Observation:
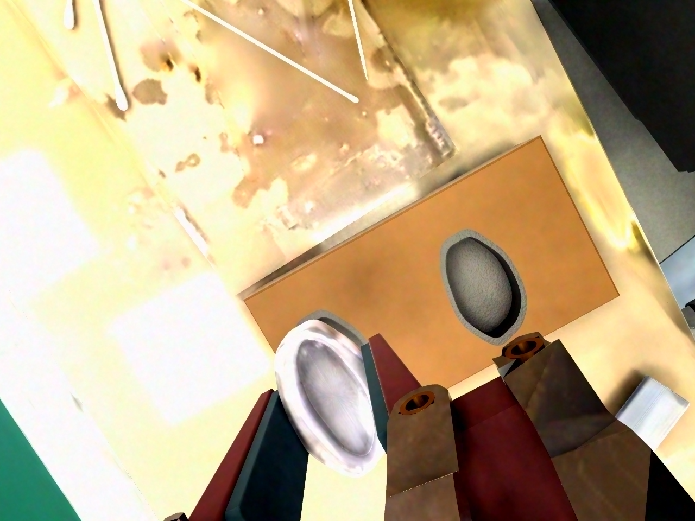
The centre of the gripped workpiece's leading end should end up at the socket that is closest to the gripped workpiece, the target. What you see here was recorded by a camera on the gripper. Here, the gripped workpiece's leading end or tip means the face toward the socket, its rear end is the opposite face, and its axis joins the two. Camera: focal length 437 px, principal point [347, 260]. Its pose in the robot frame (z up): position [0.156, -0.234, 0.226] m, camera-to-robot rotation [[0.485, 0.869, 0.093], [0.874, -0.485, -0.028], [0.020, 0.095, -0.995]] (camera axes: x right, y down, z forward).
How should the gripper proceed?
Shift the gripped workpiece 1.5 mm right and 13.6 mm to the far side. Then guide it straight in.
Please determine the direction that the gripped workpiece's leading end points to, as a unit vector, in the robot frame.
[0.03, -0.02, -1.00]
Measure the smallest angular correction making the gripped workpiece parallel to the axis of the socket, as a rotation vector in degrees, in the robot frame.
[1, 1, 0]
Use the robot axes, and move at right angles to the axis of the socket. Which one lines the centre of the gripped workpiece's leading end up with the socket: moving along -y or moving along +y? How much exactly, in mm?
5.4 mm -y
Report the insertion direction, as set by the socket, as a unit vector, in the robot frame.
[0.00, 0.00, -1.00]
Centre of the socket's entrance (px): [339, 366]
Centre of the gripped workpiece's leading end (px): [335, 386]
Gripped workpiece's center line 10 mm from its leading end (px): [335, 398]
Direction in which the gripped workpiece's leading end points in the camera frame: [-0.02, -0.06, 1.00]
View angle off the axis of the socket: 19 degrees
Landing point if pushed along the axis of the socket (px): [336, 337]
